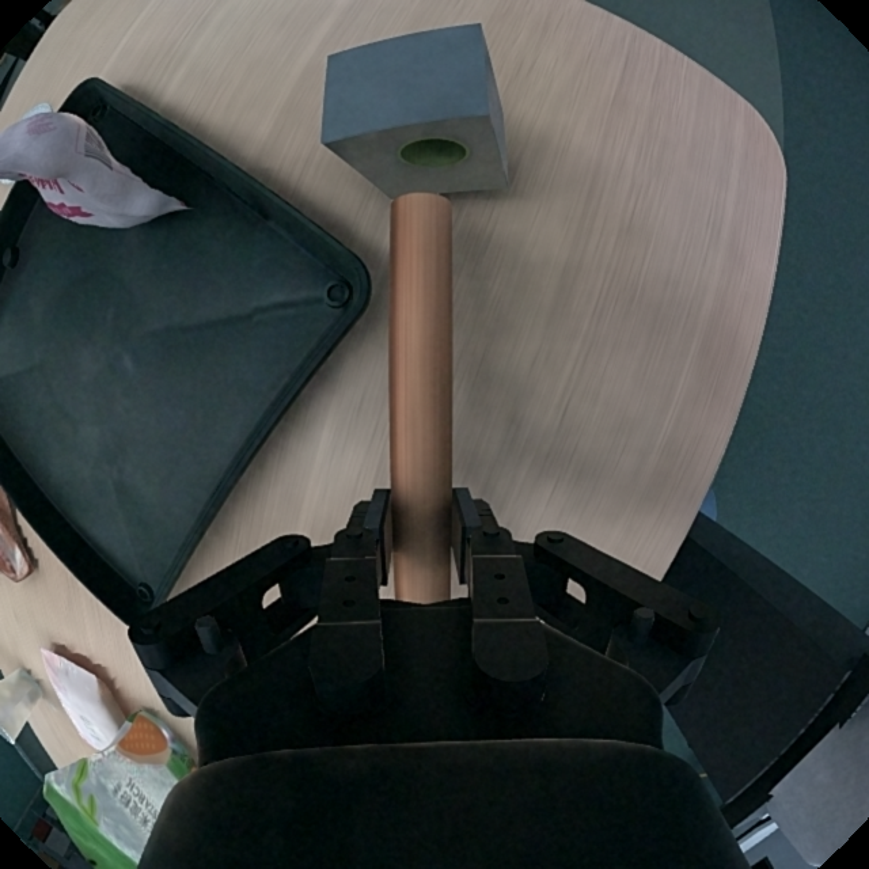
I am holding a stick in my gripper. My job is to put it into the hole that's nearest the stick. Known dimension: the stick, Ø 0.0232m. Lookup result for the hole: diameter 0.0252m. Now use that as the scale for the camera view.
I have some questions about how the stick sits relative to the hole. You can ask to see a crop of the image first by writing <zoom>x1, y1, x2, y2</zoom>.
<zoom>300, 60, 670, 430</zoom>
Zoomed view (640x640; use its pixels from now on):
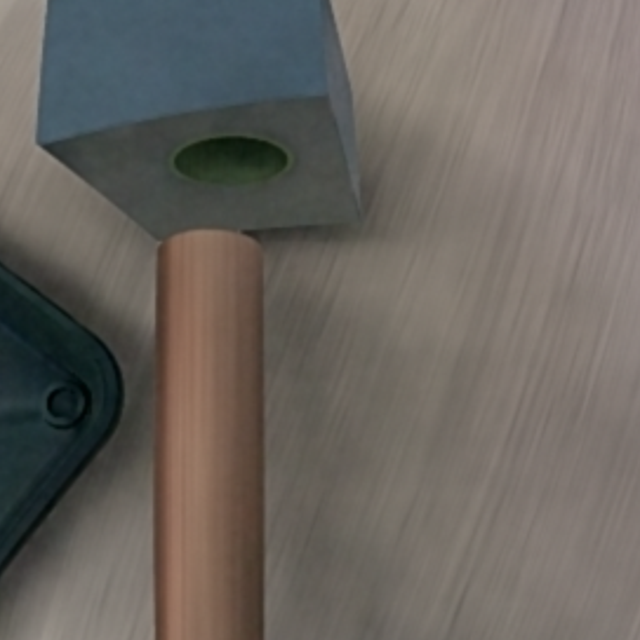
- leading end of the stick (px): [210, 248]
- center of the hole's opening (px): [231, 161]
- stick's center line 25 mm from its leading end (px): [209, 352]
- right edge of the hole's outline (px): [288, 162]
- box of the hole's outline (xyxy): [174, 136, 287, 183]
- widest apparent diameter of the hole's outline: 114 px
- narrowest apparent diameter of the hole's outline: 47 px
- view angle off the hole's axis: 63.0 deg
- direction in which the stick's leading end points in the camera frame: [0.00, -0.99, -0.15]
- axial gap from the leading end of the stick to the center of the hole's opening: 21.6 mm
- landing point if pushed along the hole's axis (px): [208, 165]
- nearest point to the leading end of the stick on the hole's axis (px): [233, 245]
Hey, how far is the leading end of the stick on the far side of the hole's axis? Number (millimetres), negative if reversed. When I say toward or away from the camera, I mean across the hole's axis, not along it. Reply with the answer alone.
1.7
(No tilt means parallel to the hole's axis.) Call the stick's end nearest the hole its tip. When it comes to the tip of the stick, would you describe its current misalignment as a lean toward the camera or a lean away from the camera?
Away
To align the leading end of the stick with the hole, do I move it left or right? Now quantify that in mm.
5.0 mm right
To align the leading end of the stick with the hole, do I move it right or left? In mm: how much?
5.0 mm right
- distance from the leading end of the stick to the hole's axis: 5.3 mm
